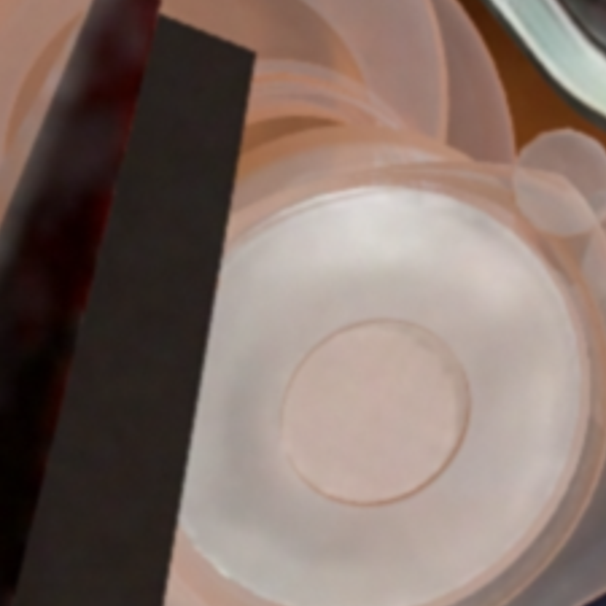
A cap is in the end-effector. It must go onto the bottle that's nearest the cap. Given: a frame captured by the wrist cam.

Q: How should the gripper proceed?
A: Tilt the cap's tail end 5° to the right and 3° toward the top of the picture, pivoting on its leading end. Move the cap 1 mm to the right and 2 mm toward the bottom of the picture. Then push it straight on.
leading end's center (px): (345, 344)
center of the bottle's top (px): (287, 271)
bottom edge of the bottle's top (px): (287, 447)
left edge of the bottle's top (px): (107, 287)
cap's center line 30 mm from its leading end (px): (418, 504)
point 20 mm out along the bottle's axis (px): (334, 330)
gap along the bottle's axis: 29 mm
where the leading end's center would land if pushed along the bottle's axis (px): (275, 257)
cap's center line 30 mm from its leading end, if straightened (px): (455, 480)
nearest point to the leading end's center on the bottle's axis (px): (359, 360)
